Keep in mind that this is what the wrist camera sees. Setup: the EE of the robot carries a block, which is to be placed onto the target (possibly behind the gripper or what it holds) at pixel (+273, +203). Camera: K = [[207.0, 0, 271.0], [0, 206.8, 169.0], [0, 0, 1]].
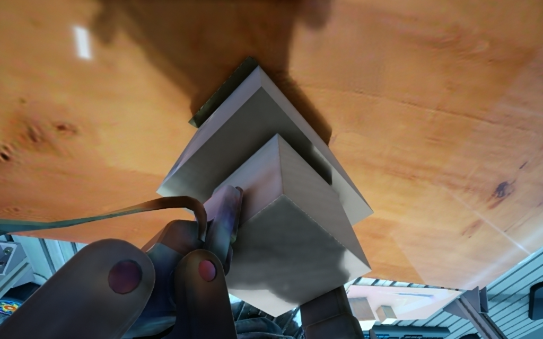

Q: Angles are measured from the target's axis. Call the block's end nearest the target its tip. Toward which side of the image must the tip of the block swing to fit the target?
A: Left
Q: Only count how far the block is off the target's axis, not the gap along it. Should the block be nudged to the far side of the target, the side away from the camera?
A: Yes
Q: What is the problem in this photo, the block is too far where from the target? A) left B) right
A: B
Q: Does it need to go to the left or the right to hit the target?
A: left
